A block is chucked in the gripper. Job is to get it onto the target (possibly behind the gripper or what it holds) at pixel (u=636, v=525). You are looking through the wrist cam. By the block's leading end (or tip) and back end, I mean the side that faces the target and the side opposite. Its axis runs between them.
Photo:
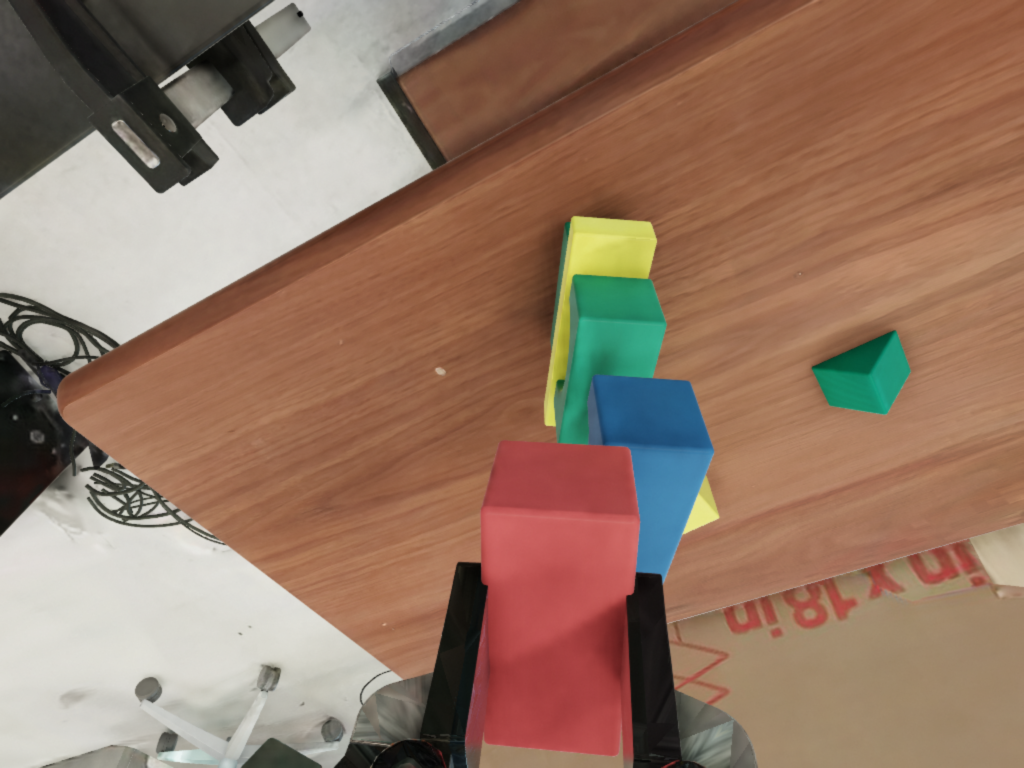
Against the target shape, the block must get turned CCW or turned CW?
CW
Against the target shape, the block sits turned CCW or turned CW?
CCW
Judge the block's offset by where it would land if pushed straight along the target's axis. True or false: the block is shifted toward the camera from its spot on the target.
True
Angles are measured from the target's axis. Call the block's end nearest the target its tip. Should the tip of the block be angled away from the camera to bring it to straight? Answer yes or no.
no
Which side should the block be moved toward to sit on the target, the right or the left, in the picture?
right
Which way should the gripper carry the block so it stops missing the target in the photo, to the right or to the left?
It should carry it to the right.
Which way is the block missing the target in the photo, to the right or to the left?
It's missing it to the left.
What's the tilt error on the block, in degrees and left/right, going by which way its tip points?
3° right
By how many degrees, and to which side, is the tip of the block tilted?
3° to the right
